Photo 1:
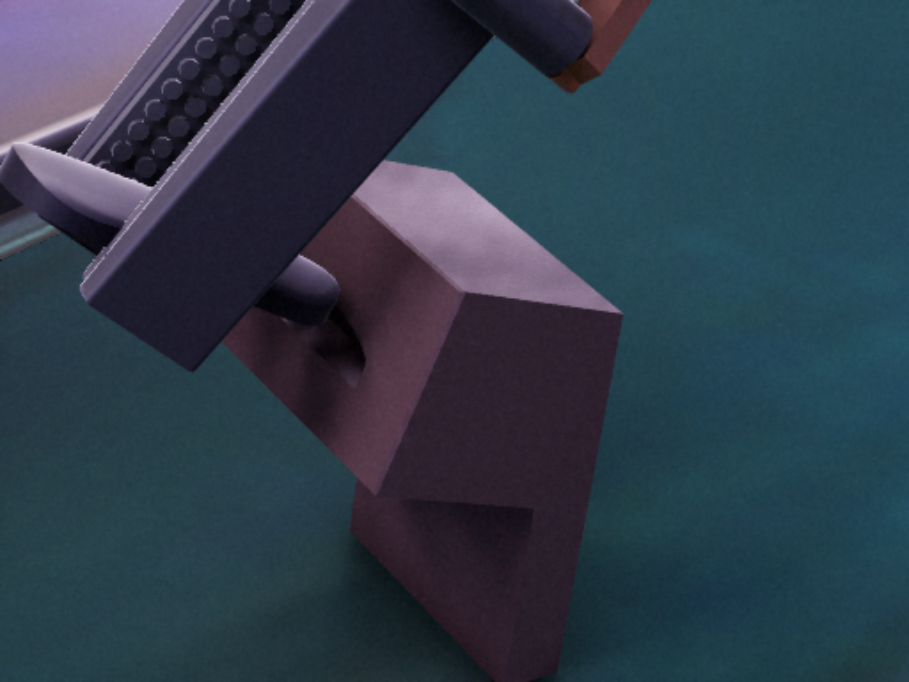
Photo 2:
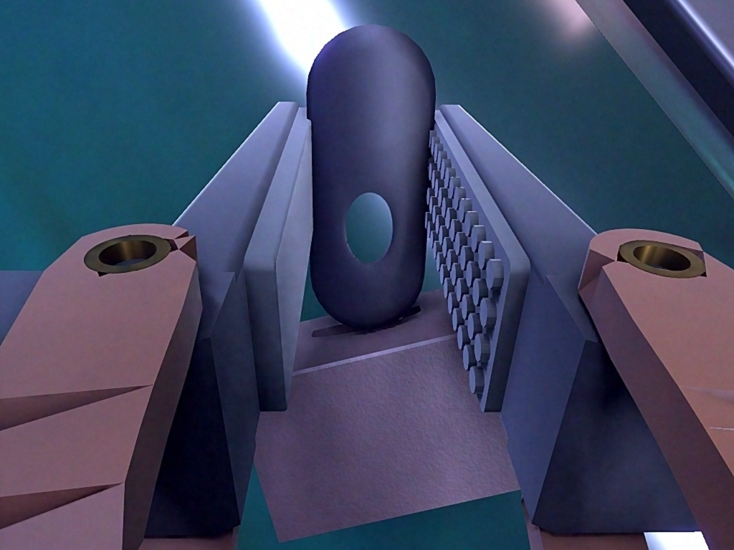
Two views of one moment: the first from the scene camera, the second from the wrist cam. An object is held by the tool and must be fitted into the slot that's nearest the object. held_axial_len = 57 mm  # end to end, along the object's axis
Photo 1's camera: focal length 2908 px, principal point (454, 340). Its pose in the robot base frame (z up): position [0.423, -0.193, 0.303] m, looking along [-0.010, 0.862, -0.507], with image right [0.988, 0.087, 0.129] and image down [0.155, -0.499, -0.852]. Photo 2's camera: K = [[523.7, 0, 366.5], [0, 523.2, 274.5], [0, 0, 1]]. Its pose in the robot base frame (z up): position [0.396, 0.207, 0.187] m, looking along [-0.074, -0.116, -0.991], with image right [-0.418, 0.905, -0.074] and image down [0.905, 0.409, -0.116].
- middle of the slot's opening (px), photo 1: (324, 326)
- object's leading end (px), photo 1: (329, 295)
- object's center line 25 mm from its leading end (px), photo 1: (193, 239)
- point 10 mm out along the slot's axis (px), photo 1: (273, 320)
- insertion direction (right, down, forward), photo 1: [0.75, 0.09, 0.66]
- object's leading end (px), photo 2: (366, 325)
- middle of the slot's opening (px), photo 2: (366, 323)
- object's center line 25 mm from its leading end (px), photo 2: (368, 207)
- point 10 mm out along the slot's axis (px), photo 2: (354, 280)
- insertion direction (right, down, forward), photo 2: [0.24, 0.95, 0.19]
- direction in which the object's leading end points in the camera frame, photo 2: [-0.02, 0.95, 0.32]
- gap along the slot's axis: 0.001 m
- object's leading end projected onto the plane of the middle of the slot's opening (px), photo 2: (367, 330)
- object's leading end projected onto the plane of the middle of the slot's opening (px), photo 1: (335, 295)
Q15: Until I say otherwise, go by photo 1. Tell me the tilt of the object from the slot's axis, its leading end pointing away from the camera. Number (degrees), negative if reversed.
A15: -10
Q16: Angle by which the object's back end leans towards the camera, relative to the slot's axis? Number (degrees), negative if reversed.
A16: -10
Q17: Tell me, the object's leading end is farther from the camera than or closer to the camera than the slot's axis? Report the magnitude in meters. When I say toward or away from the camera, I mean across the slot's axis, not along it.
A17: 0.002 m closer
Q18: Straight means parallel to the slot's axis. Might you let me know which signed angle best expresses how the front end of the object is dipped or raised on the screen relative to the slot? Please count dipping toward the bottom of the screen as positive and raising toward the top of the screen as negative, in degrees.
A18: +13°
